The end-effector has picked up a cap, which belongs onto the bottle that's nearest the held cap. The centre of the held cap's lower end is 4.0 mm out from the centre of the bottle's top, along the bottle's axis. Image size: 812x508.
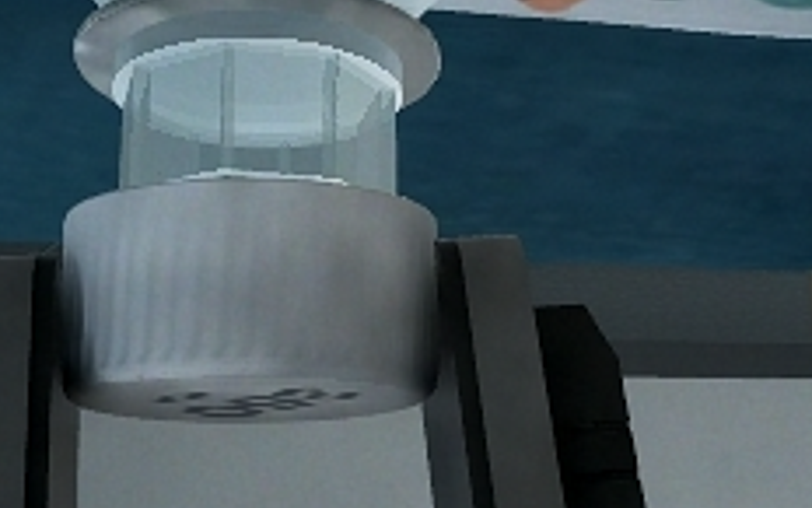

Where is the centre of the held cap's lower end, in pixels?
(253, 223)
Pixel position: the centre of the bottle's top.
(255, 217)
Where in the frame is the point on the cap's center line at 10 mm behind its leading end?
(252, 346)
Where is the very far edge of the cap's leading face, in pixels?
(252, 262)
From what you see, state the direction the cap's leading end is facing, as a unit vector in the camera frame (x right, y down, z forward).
[-0.03, -0.97, 0.24]
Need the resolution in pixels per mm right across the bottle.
11.6
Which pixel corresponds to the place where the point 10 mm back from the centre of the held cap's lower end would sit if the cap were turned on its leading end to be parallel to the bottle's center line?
(250, 343)
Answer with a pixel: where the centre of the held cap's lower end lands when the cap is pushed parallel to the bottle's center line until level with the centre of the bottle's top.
(254, 177)
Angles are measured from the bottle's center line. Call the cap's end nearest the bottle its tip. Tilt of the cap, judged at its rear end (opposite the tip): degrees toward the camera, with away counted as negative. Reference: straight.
-5°
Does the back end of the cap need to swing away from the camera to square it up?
No
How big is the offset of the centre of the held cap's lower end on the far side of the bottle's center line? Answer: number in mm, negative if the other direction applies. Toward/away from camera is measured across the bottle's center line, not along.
-10
